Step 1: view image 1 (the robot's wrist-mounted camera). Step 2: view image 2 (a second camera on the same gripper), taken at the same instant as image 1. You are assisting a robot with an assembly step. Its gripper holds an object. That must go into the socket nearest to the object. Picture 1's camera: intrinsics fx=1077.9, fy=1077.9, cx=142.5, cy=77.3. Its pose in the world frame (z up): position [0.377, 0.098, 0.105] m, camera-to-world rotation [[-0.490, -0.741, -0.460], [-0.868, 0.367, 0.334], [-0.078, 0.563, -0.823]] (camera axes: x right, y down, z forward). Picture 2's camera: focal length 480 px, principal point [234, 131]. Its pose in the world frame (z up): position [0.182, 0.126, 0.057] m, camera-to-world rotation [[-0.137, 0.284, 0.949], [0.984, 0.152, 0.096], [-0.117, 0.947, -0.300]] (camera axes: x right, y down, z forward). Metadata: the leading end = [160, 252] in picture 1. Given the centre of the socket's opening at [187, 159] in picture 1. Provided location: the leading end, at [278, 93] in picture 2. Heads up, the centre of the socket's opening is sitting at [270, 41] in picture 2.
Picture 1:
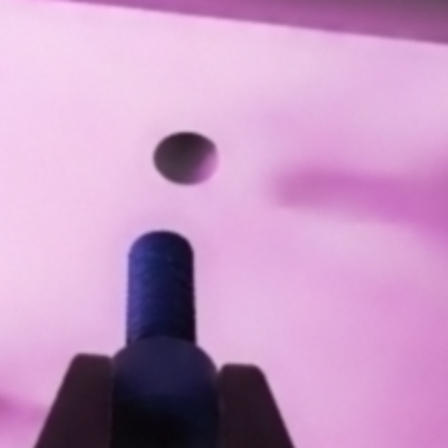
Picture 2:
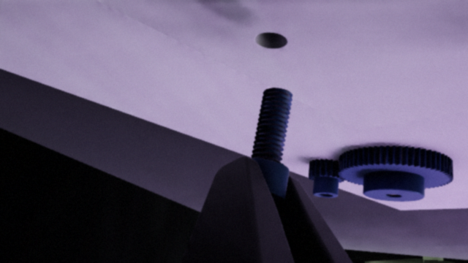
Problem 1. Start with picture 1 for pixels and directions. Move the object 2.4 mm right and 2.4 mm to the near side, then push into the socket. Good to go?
No. Tilt the object's back end 4° left and 2° to the far side, pivoting on its leading end. Then make that move, and guide it straight in.
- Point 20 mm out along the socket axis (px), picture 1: [179, 265]
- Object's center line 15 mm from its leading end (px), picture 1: [161, 342]
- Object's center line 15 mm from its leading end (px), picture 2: [268, 147]
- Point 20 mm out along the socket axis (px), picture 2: [263, 108]
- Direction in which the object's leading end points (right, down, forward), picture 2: [0.19, -0.93, 0.31]
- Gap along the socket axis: 15.5 mm
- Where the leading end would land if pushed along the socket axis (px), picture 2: [283, 41]
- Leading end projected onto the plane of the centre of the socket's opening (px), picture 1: [168, 172]

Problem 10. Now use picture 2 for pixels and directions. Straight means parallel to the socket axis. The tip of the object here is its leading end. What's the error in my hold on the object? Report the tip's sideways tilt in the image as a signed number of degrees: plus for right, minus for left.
4°

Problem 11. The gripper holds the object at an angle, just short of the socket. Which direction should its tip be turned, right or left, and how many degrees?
Left, 4 degrees
